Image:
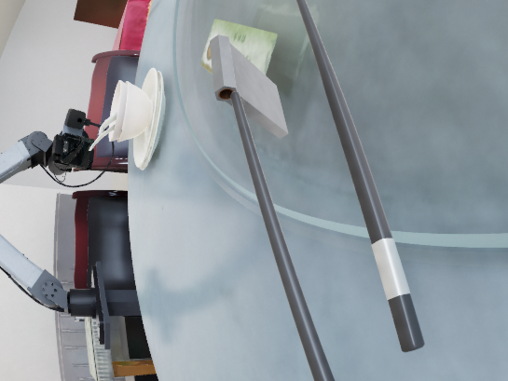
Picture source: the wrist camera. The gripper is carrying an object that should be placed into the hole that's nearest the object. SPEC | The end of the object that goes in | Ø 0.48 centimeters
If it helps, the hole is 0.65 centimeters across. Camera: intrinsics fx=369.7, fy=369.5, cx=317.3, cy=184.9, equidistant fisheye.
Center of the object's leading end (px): (234, 93)
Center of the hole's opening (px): (226, 94)
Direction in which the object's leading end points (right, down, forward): [-0.32, -0.84, 0.44]
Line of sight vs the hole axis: 48°
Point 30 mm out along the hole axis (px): (233, 146)
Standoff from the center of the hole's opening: 1 mm
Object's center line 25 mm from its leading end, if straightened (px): (241, 136)
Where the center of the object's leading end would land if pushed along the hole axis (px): (234, 91)
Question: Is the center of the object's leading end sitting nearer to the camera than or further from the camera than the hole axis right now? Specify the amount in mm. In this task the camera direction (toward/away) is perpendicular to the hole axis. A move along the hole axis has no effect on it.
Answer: 1 mm nearer
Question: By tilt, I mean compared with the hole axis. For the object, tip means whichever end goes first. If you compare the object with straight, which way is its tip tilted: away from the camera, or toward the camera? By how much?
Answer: Away from the camera, 2 degrees
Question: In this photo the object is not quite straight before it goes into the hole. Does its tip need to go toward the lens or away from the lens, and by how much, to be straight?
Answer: Toward the lens, 2°
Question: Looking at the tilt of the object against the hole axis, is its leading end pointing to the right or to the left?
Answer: Left
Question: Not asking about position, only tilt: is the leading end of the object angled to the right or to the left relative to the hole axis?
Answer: Left
